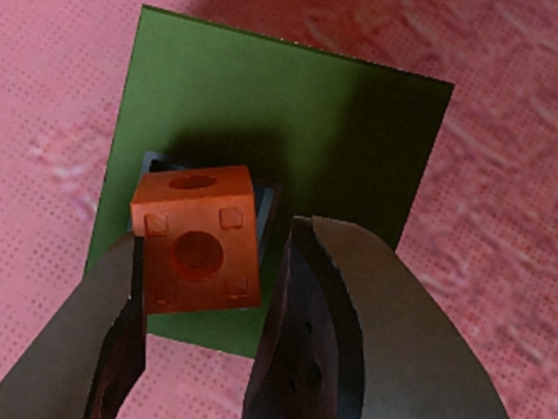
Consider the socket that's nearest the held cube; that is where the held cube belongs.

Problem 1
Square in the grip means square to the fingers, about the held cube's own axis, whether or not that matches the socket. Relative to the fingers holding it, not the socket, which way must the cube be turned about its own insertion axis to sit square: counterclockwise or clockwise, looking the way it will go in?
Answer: Clockwise

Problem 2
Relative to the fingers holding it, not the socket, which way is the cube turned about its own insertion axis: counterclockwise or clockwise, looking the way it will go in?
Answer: Counterclockwise

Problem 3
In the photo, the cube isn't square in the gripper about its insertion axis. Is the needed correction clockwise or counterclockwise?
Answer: Clockwise

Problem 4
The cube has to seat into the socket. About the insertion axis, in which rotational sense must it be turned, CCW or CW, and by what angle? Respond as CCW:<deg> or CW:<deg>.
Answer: CW:19.1

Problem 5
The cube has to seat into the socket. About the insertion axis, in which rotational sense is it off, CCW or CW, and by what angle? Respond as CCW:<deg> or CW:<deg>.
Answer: CCW:19.1

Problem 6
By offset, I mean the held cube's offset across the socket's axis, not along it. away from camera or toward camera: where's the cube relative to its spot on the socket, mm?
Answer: toward camera, 3.1 mm

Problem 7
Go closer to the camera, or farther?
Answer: Farther.

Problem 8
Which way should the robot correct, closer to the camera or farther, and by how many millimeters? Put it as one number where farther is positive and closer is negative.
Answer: +3.1 mm
